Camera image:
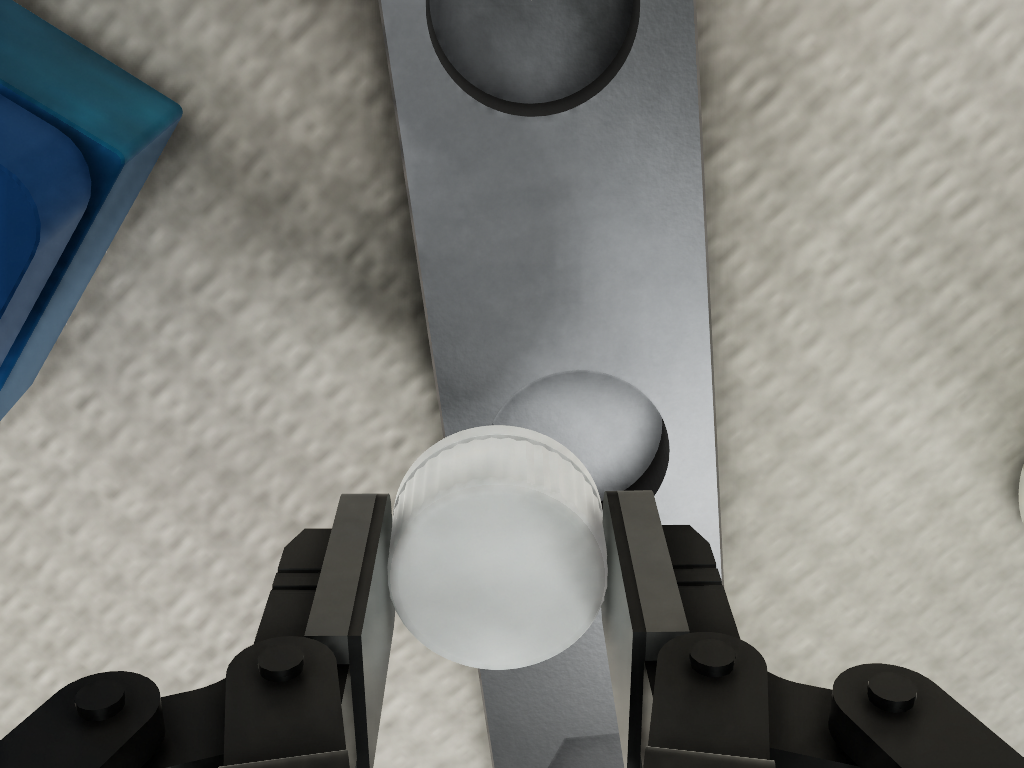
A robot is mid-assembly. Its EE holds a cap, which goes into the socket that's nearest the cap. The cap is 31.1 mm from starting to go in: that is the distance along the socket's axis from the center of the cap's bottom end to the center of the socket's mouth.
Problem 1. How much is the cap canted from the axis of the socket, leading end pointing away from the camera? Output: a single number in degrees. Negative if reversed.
+1
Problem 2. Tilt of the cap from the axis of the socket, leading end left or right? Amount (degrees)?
0°
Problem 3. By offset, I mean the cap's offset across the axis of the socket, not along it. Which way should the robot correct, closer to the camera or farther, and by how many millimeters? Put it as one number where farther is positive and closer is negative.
+6 mm
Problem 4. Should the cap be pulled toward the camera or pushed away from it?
pushed
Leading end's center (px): x=498, y=519
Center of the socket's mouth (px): x=577, y=454
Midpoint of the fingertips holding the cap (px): x=497, y=571
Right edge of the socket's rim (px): x=669, y=448
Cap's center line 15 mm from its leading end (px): x=497, y=570
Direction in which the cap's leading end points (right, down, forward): [-0.01, -0.38, 0.92]
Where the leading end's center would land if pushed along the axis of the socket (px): x=498, y=430
